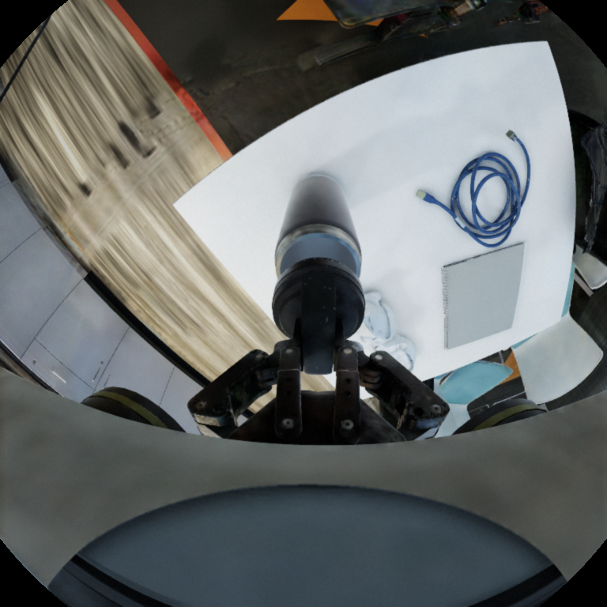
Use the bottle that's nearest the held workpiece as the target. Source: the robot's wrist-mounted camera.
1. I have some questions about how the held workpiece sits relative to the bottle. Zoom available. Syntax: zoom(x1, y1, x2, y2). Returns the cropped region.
zoom(230, 220, 400, 390)
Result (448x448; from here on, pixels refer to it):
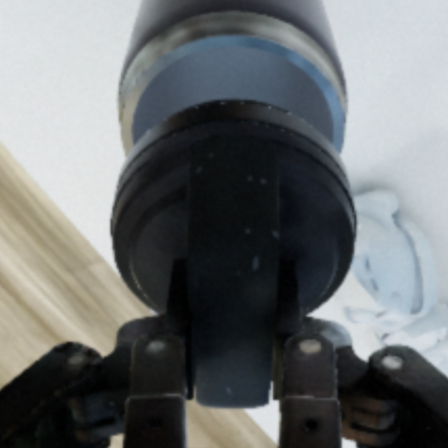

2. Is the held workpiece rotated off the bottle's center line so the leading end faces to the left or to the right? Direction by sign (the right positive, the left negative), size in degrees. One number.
0

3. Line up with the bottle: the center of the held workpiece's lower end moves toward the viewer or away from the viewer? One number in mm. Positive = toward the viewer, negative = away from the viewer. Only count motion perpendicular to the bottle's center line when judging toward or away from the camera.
10

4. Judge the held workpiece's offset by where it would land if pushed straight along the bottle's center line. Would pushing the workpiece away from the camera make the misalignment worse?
Yes

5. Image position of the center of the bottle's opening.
[232, 136]

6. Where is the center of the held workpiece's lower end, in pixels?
[233, 187]

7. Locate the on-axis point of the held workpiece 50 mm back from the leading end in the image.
[233, 297]

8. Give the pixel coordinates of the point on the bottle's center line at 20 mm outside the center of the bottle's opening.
[232, 171]

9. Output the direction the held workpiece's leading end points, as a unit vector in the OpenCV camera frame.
[0.05, -0.65, 0.75]

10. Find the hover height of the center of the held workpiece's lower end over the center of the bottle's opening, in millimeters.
16 mm

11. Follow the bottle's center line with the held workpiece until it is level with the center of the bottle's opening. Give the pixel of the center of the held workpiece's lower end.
[233, 159]

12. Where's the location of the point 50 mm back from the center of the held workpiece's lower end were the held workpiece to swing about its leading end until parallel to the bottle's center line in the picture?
[233, 297]

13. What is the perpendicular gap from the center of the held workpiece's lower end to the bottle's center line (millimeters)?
10 mm
